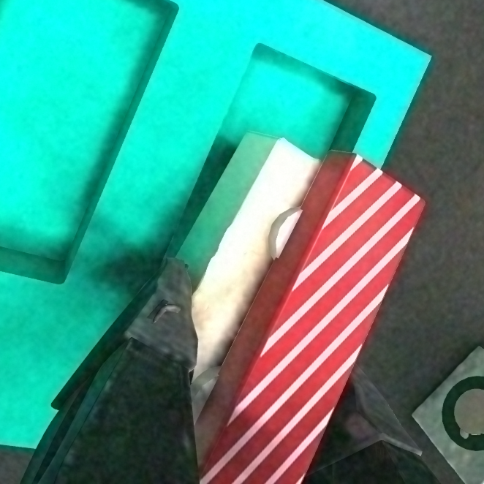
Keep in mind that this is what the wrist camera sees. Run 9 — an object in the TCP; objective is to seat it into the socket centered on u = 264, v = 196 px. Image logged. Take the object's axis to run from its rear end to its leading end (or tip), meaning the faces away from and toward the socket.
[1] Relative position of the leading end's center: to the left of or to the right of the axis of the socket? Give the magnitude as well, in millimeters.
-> Left, 12.2 mm
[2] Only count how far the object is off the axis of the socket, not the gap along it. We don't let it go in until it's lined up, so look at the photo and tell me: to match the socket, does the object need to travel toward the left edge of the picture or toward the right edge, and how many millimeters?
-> Toward the right edge, 12.2 mm
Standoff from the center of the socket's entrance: 11.1 mm
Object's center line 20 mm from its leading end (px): [267, 316]
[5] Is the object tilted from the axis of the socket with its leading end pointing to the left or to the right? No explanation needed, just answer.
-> Left
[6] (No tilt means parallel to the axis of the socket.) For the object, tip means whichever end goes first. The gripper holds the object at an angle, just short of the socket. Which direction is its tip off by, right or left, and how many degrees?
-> Left, 7 degrees
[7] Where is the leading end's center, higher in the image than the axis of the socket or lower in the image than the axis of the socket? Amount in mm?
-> Lower, 18.5 mm
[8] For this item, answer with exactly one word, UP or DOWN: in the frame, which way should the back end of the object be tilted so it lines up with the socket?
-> DOWN
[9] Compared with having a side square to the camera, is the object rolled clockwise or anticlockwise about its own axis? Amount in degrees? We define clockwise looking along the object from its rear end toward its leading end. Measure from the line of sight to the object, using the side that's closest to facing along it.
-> Anticlockwise, 9°
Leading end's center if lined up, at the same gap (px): [278, 212]
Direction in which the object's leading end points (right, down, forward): [-0.43, 0.00, 0.90]
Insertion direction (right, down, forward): [-0.31, -0.20, 0.93]
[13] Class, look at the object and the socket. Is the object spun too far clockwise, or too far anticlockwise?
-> clockwise
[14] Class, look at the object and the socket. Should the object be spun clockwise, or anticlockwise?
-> anticlockwise
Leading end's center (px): [231, 289]
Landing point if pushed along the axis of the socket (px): [220, 268]
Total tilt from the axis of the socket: 13°
